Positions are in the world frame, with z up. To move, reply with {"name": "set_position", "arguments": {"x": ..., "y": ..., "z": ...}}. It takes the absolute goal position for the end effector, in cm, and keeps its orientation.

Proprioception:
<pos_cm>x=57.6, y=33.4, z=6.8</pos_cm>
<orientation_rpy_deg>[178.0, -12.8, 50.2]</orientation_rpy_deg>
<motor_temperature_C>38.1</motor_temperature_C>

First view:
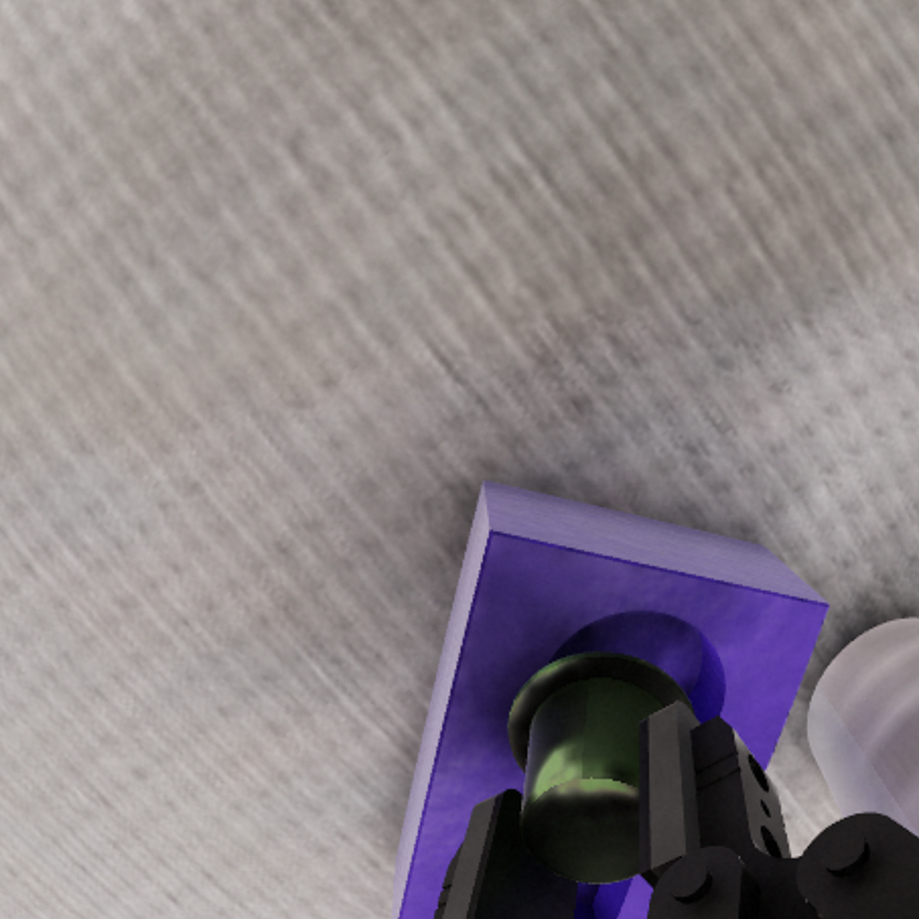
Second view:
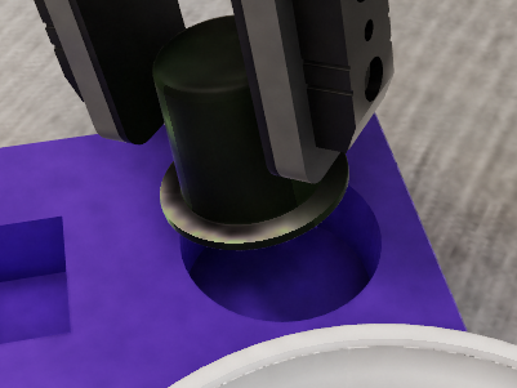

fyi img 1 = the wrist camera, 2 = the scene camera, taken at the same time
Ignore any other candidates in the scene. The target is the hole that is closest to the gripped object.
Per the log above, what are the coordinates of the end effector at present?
x=57.6, y=33.4, z=6.8
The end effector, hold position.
{"name": "set_position", "arguments": {"x": 57.6, "y": 33.4, "z": 6.8}}
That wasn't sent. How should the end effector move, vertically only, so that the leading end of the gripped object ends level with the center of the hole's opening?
{"name": "set_position", "arguments": {"x": 57.6, "y": 33.4, "z": 6.0}}
